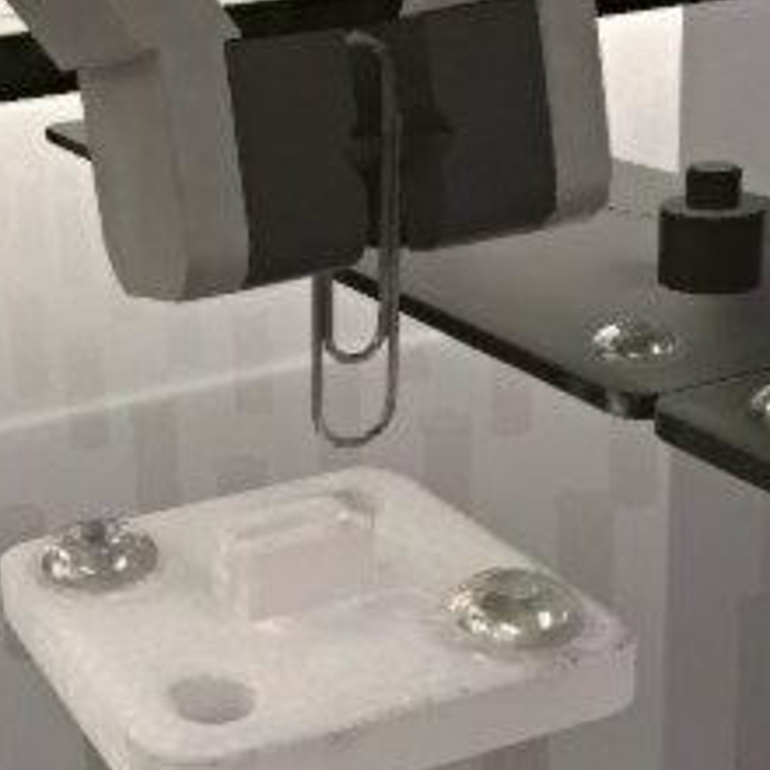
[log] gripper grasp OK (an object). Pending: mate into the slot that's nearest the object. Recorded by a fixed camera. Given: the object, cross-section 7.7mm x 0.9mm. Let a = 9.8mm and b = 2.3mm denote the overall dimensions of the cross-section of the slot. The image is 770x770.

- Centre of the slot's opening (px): [291, 522]
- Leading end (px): [354, 447]
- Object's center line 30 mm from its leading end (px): [358, 93]
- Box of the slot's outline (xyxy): [229, 504, 351, 540]
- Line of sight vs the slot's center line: 65°
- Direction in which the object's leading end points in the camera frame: [0.06, 0.91, 0.41]
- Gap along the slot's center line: 4.0 mm
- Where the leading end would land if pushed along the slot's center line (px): [355, 492]
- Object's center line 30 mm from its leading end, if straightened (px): [342, 85]
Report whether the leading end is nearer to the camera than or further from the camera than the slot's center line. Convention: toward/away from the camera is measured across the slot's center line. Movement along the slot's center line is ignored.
Further
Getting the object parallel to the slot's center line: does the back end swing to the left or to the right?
Left
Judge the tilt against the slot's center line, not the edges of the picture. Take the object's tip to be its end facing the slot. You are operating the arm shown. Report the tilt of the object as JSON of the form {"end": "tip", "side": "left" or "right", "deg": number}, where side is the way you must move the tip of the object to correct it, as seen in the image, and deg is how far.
{"end": "tip", "side": "right", "deg": 2}
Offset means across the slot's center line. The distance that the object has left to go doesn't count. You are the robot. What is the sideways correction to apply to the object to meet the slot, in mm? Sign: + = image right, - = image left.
-5.3 mm
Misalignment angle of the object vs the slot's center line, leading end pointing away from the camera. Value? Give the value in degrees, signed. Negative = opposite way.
+6
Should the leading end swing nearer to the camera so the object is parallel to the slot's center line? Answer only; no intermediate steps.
Yes
